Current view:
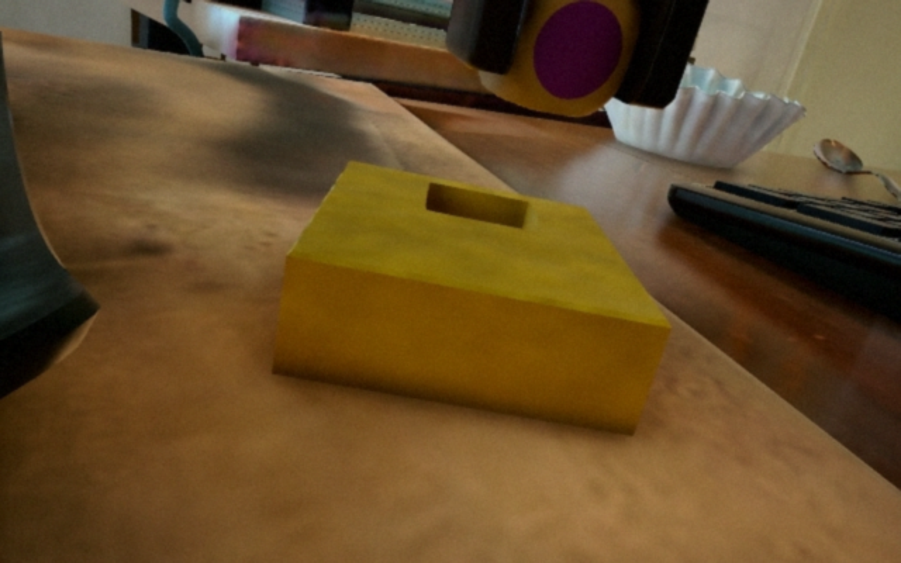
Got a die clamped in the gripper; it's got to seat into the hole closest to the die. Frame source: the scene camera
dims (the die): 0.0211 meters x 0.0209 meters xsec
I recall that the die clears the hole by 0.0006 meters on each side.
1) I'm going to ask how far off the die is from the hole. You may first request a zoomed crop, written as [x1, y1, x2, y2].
[300, 0, 710, 410]
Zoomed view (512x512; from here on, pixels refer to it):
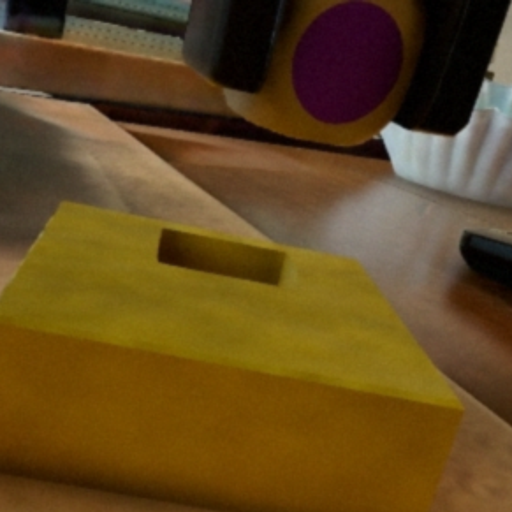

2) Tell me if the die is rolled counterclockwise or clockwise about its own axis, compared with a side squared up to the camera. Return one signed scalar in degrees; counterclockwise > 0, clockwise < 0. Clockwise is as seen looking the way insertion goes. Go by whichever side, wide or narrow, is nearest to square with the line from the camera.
+24

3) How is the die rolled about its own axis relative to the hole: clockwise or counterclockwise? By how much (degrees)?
Counterclockwise, 15°

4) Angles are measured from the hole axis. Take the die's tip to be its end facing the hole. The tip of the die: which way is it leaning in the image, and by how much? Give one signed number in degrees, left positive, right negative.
3°

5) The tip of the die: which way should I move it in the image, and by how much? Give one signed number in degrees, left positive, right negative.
-3°

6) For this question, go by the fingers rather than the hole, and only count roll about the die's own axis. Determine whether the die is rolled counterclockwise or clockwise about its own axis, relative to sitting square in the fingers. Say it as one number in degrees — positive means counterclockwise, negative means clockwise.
+6

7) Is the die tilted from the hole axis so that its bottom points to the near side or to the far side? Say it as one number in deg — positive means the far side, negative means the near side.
+7

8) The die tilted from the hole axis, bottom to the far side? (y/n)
Yes

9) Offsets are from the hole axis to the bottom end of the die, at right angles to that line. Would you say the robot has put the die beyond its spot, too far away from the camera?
No

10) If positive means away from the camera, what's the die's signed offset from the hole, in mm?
-5.3 mm

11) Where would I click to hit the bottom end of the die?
(295, 122)

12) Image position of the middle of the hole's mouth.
(227, 257)

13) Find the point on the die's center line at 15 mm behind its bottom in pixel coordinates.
(328, 12)

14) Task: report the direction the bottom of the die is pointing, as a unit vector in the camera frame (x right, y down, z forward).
[-0.23, 0.85, 0.48]

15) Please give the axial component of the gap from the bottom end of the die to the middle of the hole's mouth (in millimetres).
22.6 mm

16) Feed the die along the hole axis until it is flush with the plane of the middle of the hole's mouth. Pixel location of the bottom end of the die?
(259, 273)

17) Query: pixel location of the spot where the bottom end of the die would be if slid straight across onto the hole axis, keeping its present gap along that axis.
(260, 111)
